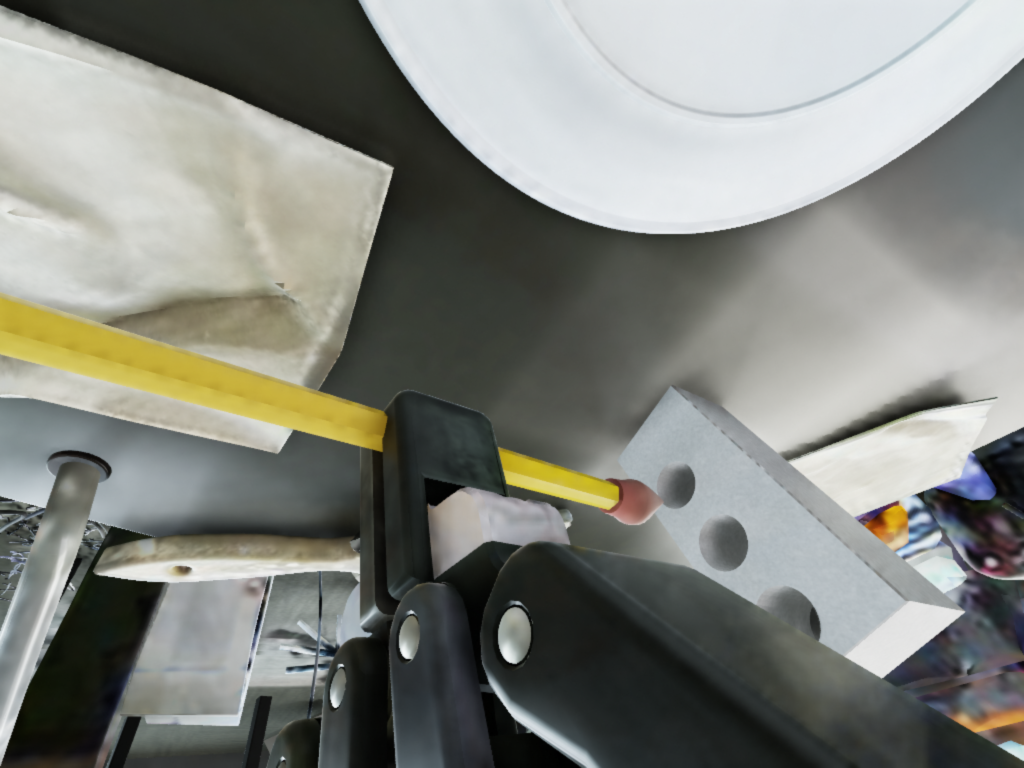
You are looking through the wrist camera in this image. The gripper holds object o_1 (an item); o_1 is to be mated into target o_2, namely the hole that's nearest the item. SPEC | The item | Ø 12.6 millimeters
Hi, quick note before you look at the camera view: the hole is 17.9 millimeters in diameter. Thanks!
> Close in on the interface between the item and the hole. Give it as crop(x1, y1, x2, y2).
crop(520, 370, 830, 680)
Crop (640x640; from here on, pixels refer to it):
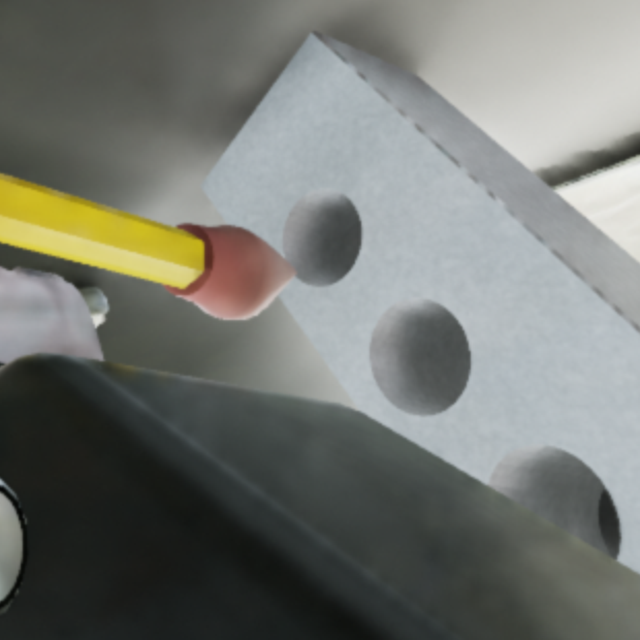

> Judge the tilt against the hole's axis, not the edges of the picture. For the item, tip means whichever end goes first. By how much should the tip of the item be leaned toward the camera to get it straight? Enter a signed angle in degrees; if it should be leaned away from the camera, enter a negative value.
9°

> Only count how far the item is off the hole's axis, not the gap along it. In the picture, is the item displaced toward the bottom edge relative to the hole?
No

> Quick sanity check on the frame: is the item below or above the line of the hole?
Above
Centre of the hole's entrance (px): [417, 355]
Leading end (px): [278, 285]
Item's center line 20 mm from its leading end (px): [190, 261]
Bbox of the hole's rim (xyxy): [369, 297, 470, 415]
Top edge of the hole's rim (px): [425, 298]
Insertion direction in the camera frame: [0.84, 0.30, 0.45]
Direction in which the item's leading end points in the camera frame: [0.76, 0.32, 0.57]
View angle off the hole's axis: 36 deg
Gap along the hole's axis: 33 mm
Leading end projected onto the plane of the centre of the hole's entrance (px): [423, 322]
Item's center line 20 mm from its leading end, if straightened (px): [173, 259]
